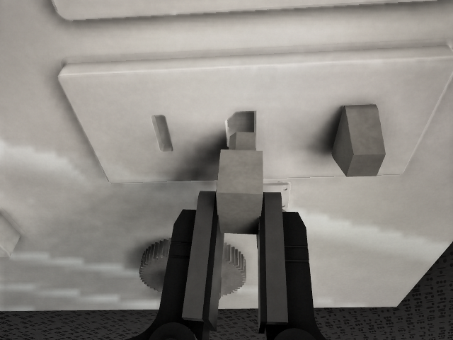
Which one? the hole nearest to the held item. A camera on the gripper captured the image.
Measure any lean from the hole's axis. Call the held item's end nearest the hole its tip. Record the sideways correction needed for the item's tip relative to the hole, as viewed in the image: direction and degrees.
Left, 3°
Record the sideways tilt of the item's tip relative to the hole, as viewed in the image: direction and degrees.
Right, 3°
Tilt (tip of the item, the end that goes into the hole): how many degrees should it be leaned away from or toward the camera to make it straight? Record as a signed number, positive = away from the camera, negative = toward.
2°
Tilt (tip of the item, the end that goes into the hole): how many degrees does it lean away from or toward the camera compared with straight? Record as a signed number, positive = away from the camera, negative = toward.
-2°
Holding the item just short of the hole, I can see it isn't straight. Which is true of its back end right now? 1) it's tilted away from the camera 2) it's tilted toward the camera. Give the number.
1
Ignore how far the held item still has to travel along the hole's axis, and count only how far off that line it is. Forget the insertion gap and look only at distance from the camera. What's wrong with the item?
Too far from the camera.
